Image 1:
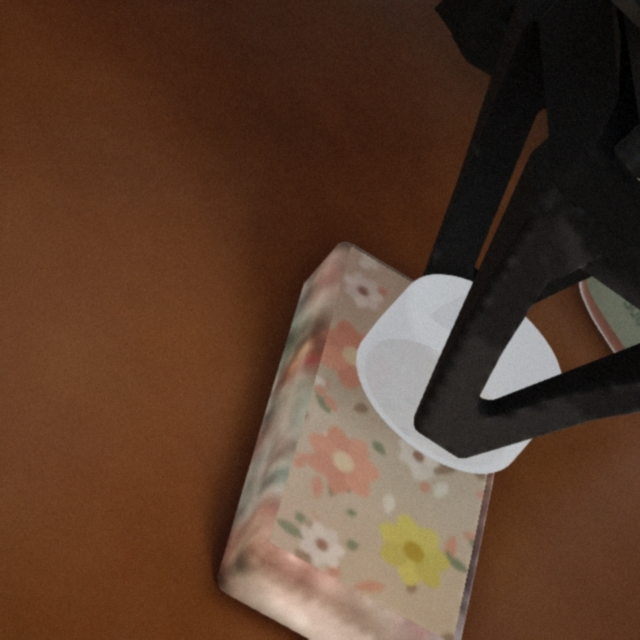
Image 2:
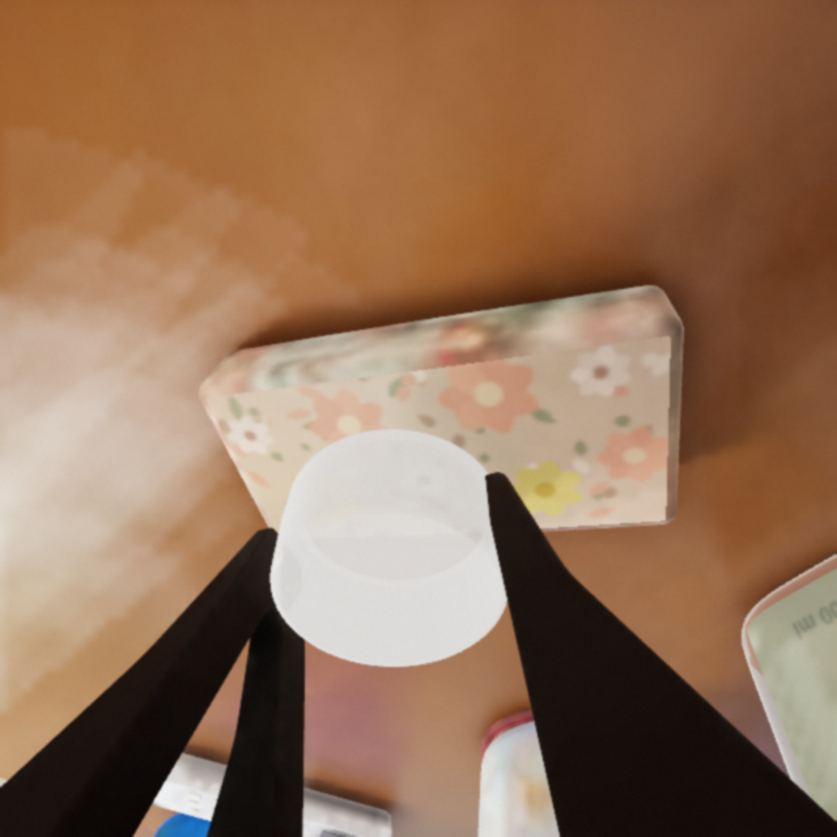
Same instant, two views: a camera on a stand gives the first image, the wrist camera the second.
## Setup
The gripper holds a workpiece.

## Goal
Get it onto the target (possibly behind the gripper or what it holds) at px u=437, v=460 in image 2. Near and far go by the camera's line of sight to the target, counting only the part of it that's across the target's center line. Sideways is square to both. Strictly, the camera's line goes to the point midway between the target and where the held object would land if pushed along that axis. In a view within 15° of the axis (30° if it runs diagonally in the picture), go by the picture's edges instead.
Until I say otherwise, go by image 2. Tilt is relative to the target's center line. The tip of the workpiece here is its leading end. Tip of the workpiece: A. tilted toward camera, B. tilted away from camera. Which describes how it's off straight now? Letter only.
B
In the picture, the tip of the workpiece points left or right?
left
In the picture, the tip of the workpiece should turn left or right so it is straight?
right
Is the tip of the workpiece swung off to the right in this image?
No.
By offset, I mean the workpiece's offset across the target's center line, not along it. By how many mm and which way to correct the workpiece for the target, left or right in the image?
6.5 mm right
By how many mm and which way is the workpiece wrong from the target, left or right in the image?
6.5 mm left
